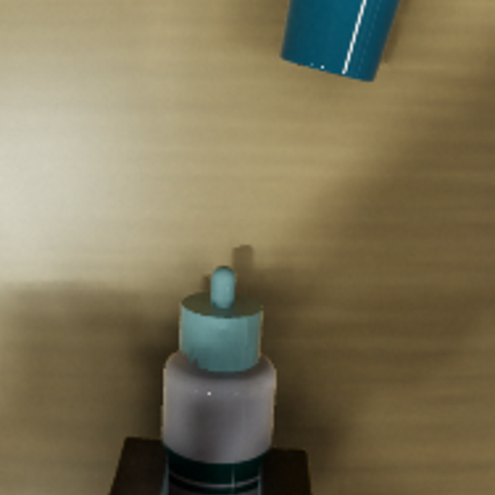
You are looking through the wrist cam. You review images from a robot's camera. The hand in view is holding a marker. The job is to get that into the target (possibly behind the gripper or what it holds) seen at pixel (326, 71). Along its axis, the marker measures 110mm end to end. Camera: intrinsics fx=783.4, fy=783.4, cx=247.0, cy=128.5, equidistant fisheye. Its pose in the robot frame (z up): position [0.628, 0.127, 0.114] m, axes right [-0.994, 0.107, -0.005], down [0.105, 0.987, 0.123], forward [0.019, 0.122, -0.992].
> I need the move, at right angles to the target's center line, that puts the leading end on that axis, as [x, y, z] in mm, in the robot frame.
[-6.3, 2.3, 1.9]

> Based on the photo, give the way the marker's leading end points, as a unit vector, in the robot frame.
[-0.16, -0.99, -0.02]

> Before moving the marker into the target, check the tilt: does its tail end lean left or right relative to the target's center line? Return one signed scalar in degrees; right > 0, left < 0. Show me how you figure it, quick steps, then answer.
Leading end at (224, 265)
30 mm back along its center line: (215, 451)
If it were straight, that would be at (178, 444)
The difference has a component of 36.7 px right
At about 6.56 px/mm, that's 36.7 / 6.56 = 5.6 mm
Its tail end leans asin(5.6 / 30) = 11° that way, so its leading end points left
=> 11

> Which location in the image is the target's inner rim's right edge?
(368, 81)

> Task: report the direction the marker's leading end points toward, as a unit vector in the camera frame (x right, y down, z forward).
[0.06, -0.99, -0.10]

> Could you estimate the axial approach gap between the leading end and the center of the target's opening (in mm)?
30.0
